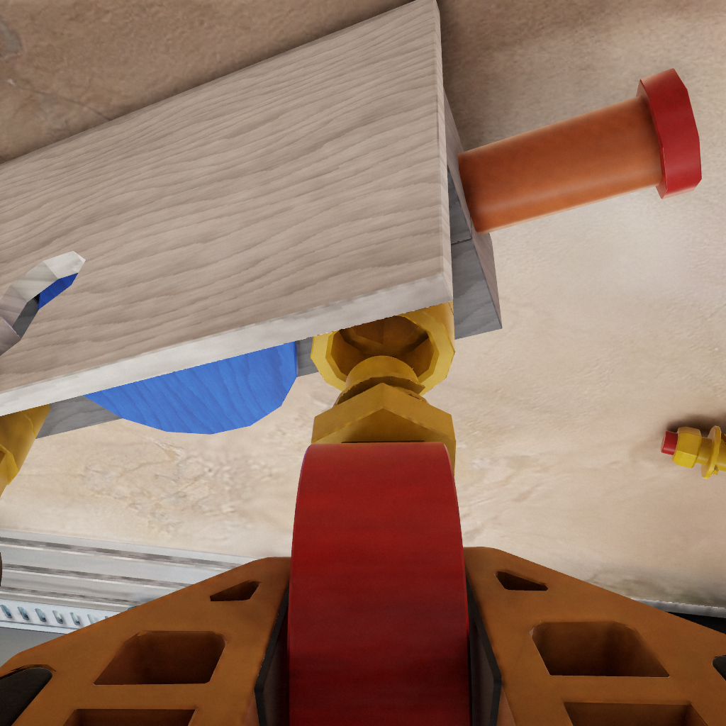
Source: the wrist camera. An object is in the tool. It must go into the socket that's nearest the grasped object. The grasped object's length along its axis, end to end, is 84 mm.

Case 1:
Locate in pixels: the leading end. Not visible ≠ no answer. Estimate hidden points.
(381, 382)

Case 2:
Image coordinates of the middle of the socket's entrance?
(381, 355)

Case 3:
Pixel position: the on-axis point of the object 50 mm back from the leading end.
(385, 568)

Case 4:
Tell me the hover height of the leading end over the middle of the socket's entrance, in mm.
4 mm

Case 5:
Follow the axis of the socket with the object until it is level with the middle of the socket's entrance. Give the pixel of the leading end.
(382, 368)

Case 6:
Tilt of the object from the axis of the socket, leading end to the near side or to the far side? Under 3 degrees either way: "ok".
Far side

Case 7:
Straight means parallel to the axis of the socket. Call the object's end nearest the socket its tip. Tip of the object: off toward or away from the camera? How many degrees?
Away, 14°

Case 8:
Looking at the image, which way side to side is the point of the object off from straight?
Left

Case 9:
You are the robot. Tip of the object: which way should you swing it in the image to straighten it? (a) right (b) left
a

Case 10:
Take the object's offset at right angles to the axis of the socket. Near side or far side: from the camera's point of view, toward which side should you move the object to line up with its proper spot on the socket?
Near side

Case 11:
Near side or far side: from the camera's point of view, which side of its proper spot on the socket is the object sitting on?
Far side
